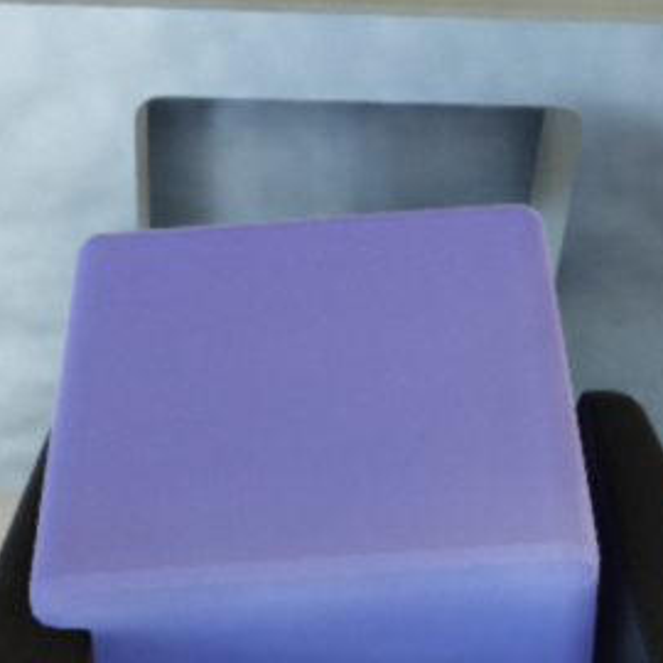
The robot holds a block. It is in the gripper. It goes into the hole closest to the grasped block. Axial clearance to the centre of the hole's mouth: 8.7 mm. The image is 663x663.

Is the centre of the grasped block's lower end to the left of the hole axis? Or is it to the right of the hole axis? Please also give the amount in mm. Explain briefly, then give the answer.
Leading end at (327, 362), hole at (348, 280)
Gap along the axis ≈ 8.7 mm
Pushed straight in, it lands at (323, 276)
Its miss has a component of 25.3 px to the left
Scale that way ≈ 13.94 px/mm
Offset = 25.3 / 13.94 = 1.8 mm
So: left, 1.8 mm
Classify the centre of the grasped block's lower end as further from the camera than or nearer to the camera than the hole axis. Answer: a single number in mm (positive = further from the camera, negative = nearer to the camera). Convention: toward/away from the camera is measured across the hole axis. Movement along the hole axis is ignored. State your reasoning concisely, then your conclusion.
Leading end at (327, 362), hole at (348, 280)
Gap along the axis ≈ 8.7 mm
Pushed straight in, it lands at (323, 276)
Its miss has a component of 5.9 px nearer to the camera
Scale that way ≈ 10.39 px/mm
Offset = 5.9 / 10.39 = 0.6 mm
So: -0.6
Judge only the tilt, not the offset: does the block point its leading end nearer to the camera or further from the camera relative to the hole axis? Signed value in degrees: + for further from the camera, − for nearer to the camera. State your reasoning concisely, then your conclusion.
If it were straight, the block would be seen about 45° from end-on
It's seen about 51° from end-on
Its tail end leans 51 - 45 = 6° further from the camera, so its leading end points nearer to the camera
So: -6
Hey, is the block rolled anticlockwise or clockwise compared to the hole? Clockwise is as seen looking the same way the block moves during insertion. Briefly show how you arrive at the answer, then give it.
Across its leading end, its midline runs from (116, 377) to (538, 347)
Matched to the hole, that would run from (113, 359) to (535, 366)
So it's rolled about 8° anticlockwise
So: anticlockwise
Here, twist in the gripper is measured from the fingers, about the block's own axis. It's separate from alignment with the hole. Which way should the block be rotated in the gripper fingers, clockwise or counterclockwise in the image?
Clockwise
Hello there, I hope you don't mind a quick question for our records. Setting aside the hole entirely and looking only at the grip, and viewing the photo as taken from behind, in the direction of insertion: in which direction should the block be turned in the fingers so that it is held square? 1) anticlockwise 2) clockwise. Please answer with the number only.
2
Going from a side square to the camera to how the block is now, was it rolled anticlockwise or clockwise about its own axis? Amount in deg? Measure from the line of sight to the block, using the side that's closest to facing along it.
anticlockwise, 4°
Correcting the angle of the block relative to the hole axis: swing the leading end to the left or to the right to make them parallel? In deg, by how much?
left, 1°
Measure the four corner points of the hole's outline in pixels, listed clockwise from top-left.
(133, 95), (587, 107), (526, 433), (142, 431)
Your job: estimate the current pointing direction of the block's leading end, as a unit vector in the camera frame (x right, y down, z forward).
[-0.04, -0.68, 0.73]
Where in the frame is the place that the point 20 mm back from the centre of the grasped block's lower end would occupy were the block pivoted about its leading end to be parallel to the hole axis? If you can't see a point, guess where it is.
(337, 613)
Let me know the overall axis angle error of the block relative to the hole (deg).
6°
